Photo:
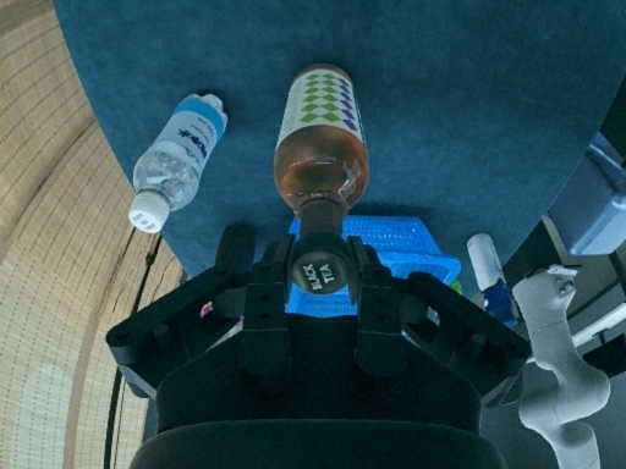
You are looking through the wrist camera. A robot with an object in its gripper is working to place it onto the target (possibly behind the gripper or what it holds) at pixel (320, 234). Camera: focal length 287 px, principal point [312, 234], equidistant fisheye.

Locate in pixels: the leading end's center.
[321, 254]
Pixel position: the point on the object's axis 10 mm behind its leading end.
[321, 266]
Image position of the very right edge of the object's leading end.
[350, 255]
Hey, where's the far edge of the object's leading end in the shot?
[320, 277]
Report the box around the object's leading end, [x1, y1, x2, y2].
[292, 230, 349, 276]
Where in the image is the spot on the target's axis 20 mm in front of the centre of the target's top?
[319, 266]
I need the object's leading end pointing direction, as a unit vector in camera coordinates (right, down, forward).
[0.03, -0.53, 0.85]
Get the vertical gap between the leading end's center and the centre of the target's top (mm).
12.9
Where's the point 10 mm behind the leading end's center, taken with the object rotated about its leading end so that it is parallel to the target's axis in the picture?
[320, 271]
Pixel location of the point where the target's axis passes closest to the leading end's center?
[320, 254]
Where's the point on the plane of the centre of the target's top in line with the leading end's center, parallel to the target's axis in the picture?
[321, 235]
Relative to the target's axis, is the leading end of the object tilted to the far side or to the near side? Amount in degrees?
21° to the far side
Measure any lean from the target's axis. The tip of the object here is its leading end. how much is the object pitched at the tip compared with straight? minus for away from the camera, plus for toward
-21°
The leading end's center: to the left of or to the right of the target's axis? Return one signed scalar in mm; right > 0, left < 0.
0.6
